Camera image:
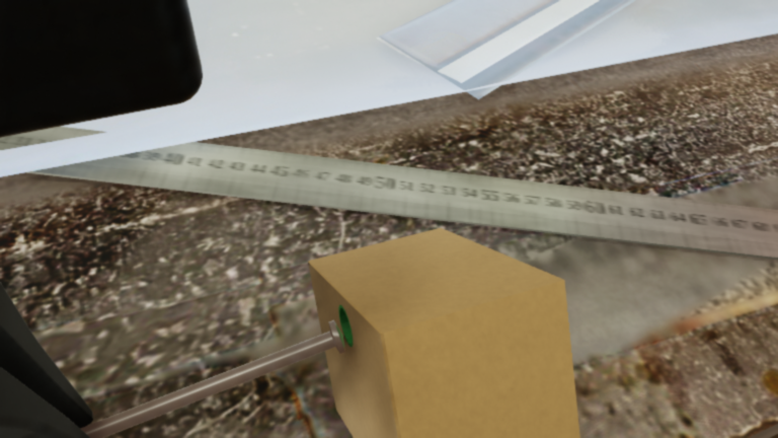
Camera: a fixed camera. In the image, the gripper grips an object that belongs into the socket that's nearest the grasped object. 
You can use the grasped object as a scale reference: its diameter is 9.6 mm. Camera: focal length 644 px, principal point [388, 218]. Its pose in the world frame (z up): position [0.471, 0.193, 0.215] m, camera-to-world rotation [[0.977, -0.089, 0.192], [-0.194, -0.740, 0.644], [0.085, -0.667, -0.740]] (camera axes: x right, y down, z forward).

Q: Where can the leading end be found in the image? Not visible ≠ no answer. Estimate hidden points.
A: [343, 335]

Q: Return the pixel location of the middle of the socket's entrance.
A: [345, 325]

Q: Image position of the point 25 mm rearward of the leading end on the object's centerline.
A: [257, 368]

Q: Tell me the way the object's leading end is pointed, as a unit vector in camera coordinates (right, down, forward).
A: [0.93, -0.35, 0.12]

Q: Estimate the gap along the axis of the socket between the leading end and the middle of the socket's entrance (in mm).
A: 1

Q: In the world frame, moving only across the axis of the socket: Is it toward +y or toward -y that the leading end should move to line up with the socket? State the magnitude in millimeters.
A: 1 mm +y

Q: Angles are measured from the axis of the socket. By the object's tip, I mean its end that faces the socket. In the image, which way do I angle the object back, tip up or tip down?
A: Tip down

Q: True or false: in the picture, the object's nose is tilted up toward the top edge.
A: True

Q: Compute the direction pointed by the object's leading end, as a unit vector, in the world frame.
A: [0.96, 0.15, 0.22]

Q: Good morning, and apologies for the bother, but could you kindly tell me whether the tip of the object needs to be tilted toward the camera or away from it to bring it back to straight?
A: Away

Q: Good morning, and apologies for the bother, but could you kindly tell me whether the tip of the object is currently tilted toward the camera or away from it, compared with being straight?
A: Toward

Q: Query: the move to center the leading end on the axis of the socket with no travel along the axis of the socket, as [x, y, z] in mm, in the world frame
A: [-0.3, 1.4, 1.9]

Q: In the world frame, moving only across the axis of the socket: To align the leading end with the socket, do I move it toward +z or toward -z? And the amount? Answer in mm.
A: 2 mm +z
